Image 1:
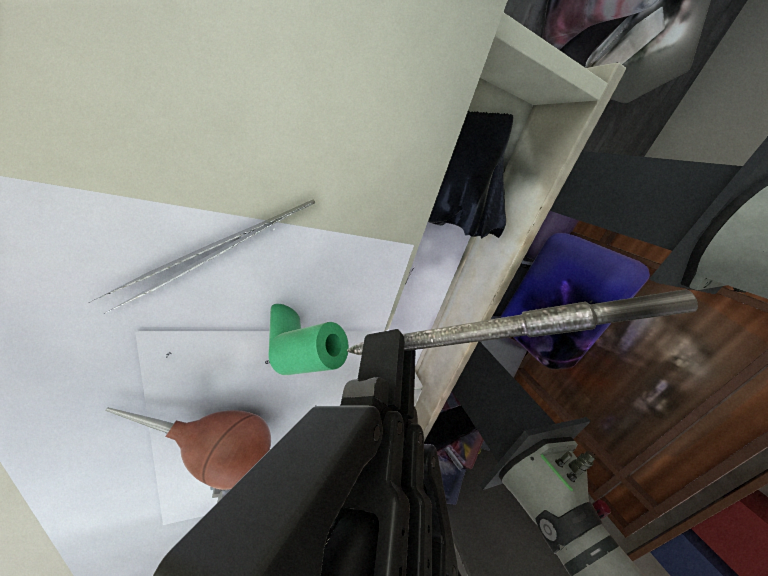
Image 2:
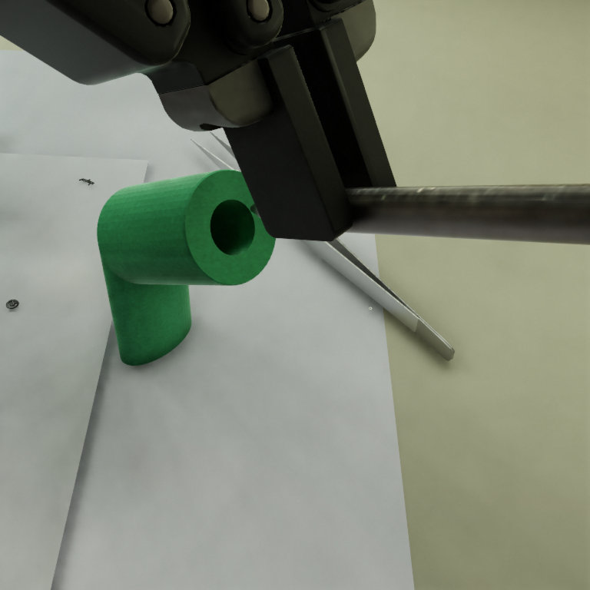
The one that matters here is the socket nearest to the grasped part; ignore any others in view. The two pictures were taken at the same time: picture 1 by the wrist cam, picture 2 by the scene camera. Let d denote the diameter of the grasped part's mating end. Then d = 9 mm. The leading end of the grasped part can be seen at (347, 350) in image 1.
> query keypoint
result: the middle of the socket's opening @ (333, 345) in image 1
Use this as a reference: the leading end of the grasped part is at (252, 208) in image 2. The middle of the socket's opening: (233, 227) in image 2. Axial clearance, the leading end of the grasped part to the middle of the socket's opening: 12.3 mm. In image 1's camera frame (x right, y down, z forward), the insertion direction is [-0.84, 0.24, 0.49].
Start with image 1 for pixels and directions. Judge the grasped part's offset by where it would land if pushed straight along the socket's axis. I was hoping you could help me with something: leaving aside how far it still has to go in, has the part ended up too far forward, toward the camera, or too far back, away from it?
forward
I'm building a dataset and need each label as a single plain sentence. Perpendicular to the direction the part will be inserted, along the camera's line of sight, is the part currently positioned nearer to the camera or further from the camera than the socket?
It is positioned nearer to the camera.
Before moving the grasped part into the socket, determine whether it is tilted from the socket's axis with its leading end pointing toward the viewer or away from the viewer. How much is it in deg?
toward, 5°
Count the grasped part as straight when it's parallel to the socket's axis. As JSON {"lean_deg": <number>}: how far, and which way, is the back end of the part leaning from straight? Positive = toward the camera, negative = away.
{"lean_deg": -5}
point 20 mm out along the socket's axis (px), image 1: (358, 340)
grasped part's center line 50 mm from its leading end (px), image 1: (426, 339)
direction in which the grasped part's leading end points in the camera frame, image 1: [-0.88, 0.22, 0.41]
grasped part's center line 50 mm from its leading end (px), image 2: (404, 211)
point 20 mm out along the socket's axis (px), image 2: (284, 223)
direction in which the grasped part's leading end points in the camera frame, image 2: [-0.63, -0.10, 0.77]
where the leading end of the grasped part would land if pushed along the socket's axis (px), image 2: (221, 211)
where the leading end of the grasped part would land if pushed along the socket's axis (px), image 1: (332, 353)
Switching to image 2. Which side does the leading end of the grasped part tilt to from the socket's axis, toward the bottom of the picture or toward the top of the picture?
up
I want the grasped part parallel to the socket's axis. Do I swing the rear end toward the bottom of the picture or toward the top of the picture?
up
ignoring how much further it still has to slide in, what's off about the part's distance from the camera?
it's too close
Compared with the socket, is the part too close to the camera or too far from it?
Too close
